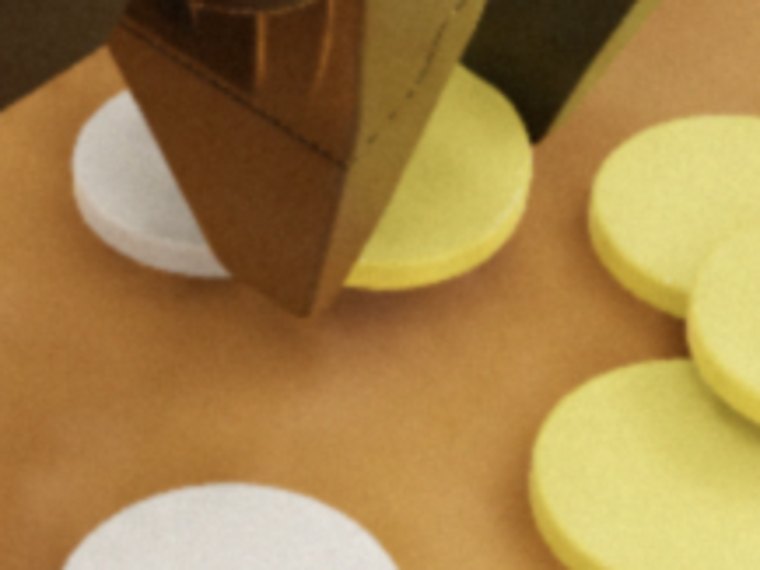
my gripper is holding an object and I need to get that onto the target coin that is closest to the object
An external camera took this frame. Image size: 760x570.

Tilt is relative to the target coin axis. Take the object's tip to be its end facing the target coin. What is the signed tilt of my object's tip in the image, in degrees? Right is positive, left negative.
-4.1°
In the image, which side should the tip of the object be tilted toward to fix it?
Right
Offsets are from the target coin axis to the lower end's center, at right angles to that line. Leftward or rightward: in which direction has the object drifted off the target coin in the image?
Rightward
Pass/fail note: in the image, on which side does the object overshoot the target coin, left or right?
Right
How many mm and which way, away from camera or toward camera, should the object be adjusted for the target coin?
11.8 mm away from the camera.
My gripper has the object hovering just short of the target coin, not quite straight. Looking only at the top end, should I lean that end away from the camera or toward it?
Away from the camera.
